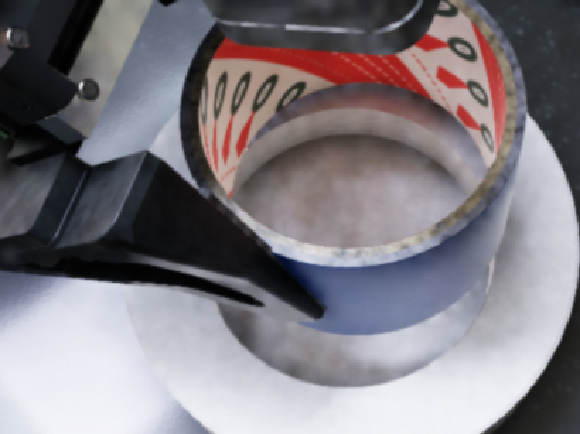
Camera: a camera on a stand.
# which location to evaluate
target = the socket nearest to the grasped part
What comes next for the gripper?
Tilt the grasped part's top 5° toward the camera, pivoting on its lower end. Move the grasped part 4.5 mm left and 11.8 mm toward the camera. Then slide it straight in.

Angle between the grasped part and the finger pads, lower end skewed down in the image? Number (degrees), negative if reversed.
0

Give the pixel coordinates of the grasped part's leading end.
[360, 197]

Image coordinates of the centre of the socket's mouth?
[348, 244]

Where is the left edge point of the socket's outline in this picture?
[202, 256]

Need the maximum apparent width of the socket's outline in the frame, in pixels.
293

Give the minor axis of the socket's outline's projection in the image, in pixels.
278

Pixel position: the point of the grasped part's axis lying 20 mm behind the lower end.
[357, 162]

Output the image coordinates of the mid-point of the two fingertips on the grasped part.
[361, 176]

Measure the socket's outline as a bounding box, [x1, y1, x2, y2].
[202, 109, 494, 387]

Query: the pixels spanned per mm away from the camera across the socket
3.3

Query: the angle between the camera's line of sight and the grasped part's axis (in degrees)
27

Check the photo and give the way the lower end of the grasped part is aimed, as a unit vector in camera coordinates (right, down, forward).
[0.05, 0.26, 0.96]

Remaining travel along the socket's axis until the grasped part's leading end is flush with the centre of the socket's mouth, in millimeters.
5.7 mm
